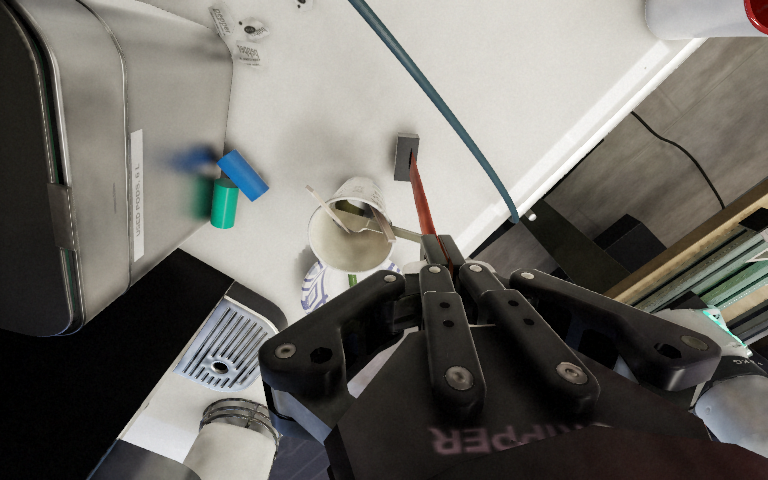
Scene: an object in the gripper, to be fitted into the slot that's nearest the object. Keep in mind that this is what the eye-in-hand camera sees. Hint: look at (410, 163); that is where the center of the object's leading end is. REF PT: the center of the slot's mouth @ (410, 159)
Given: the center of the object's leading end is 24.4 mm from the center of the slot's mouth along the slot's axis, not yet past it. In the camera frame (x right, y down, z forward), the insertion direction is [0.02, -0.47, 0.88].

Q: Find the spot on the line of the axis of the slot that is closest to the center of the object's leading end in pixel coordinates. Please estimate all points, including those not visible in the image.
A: (411, 165)
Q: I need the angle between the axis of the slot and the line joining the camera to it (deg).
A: 14
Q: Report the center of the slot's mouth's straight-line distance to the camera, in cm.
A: 38.2 cm
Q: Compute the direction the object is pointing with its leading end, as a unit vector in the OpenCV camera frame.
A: [0.01, -0.46, 0.89]
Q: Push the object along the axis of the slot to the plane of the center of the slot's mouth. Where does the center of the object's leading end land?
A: (409, 158)
